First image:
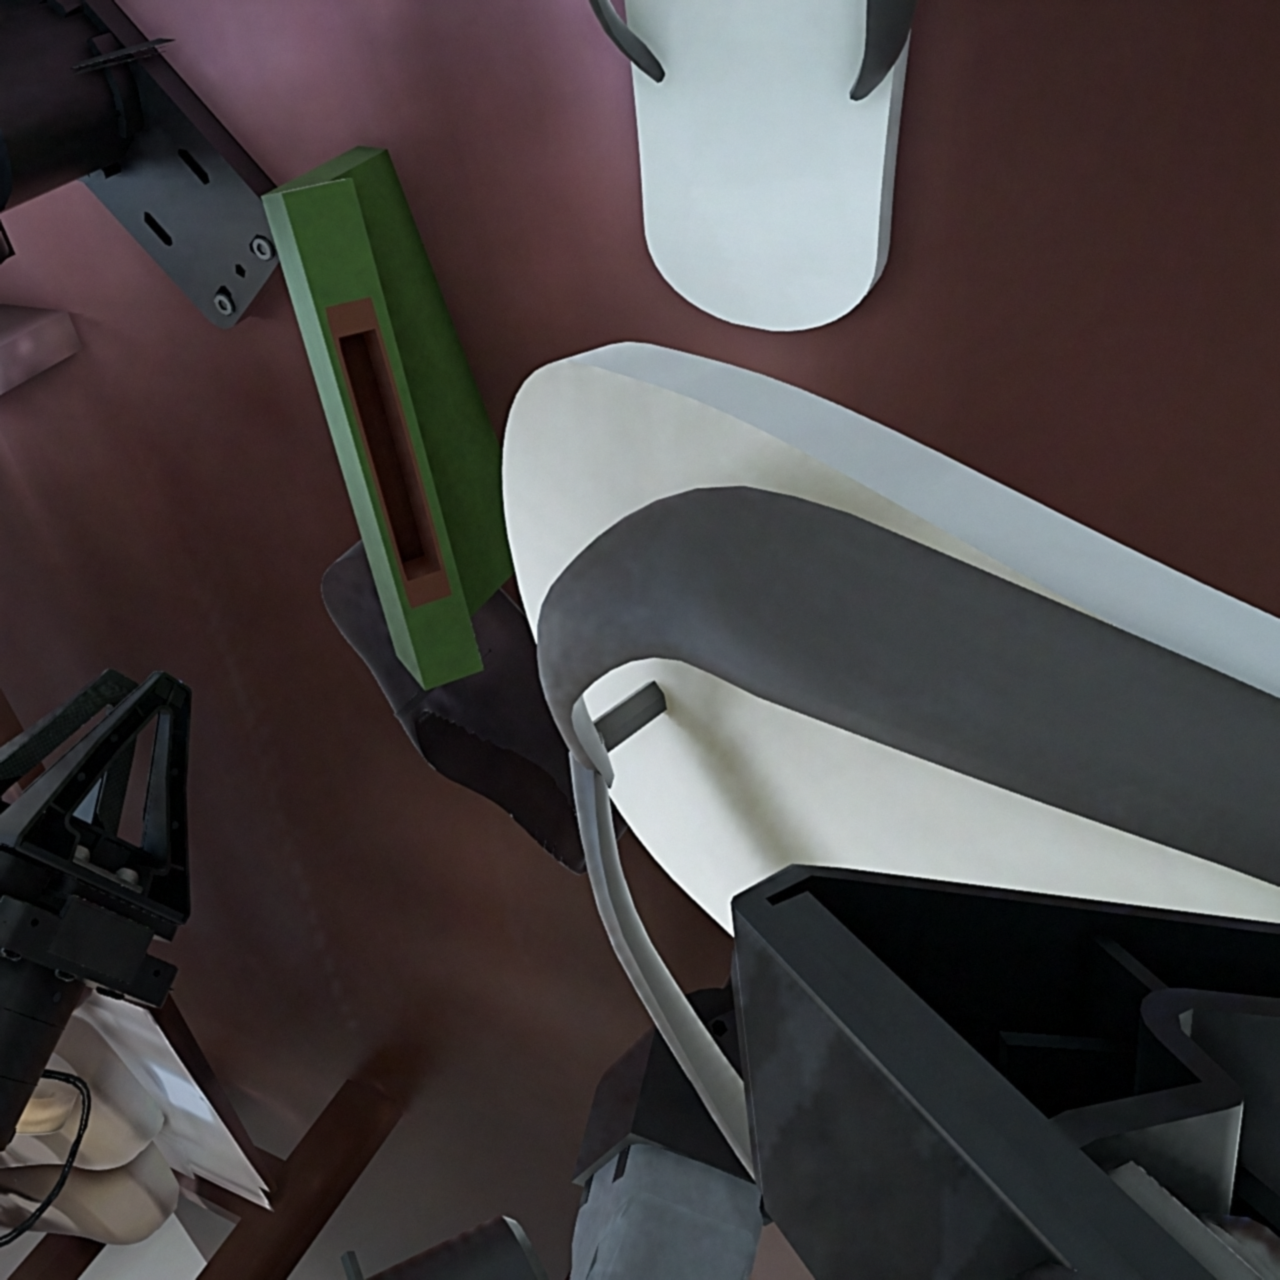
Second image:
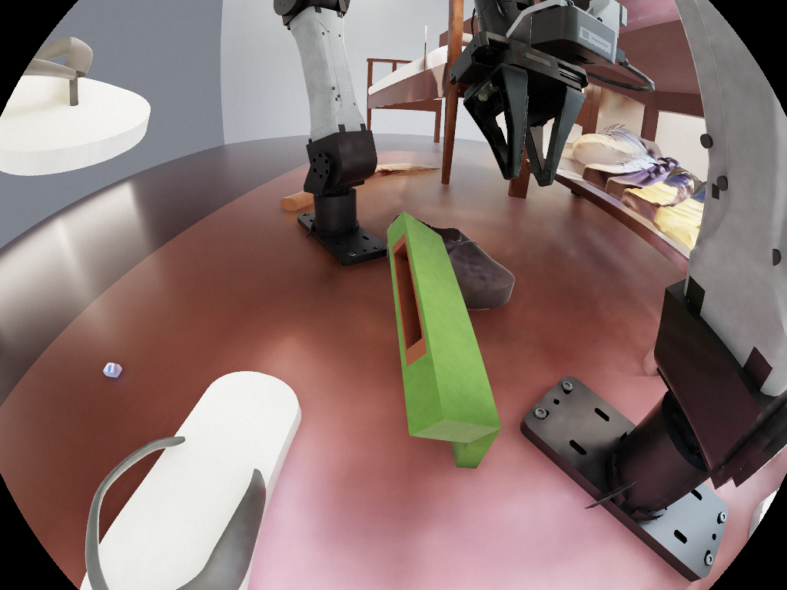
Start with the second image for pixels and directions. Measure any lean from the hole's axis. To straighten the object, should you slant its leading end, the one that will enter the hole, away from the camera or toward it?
away
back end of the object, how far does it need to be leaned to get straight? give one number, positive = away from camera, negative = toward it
-7°
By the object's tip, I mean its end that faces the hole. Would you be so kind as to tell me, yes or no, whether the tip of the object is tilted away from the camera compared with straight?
No
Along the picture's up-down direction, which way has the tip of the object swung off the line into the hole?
Upward
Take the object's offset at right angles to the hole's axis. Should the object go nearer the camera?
No
